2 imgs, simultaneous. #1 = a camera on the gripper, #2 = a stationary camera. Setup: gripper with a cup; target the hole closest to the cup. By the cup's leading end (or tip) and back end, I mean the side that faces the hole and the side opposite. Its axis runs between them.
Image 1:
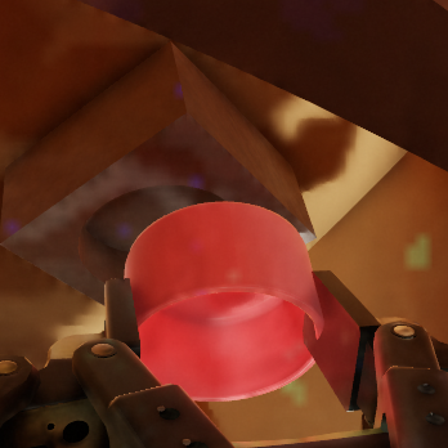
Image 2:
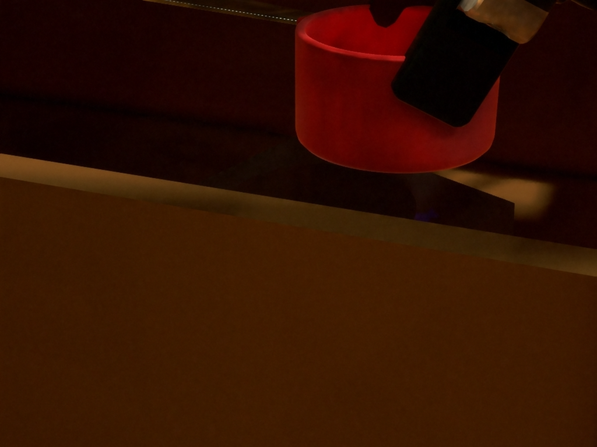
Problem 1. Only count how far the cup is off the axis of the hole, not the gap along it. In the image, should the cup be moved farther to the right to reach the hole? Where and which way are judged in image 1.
No
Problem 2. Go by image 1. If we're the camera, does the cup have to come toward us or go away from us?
away from us
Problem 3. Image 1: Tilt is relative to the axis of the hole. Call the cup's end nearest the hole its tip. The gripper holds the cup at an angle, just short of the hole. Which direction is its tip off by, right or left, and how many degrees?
Right, 5 degrees
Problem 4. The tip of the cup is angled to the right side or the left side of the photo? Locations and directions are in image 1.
It is angled to the right side.
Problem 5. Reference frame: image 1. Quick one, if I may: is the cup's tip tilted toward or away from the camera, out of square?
Away
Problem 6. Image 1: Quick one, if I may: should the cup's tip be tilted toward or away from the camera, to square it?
Toward
